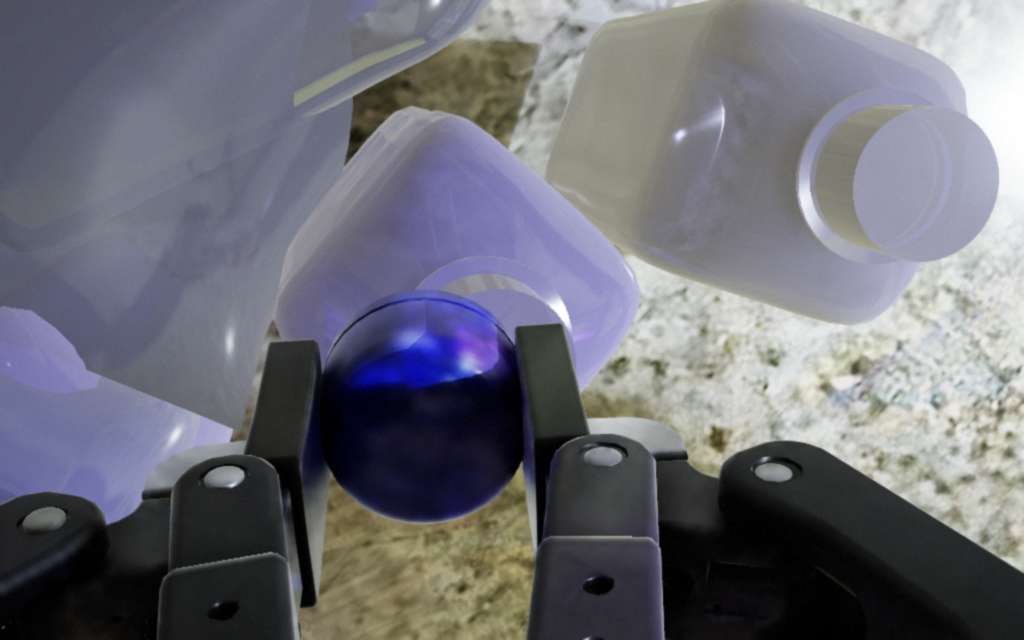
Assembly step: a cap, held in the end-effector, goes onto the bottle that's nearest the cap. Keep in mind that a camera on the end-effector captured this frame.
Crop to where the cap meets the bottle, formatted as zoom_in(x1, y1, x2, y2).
zoom_in(140, 120, 630, 610)
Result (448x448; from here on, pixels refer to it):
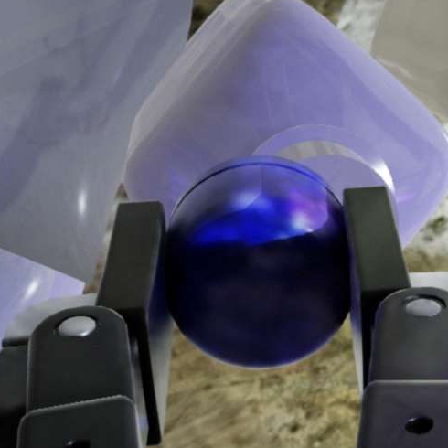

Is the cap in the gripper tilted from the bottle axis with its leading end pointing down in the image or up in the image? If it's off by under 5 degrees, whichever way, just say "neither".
Up
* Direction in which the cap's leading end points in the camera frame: [-0.07, -0.40, 0.91]
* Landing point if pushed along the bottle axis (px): (255, 226)
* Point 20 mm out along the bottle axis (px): (343, 254)

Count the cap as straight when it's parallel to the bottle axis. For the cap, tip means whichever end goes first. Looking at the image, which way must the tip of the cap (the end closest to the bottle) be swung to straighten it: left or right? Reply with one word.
left

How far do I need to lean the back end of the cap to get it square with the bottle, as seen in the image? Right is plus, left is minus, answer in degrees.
4°
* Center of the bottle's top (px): (327, 226)

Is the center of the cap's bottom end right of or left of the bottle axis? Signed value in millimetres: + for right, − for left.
-13

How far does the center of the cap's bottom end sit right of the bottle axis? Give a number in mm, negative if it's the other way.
-13
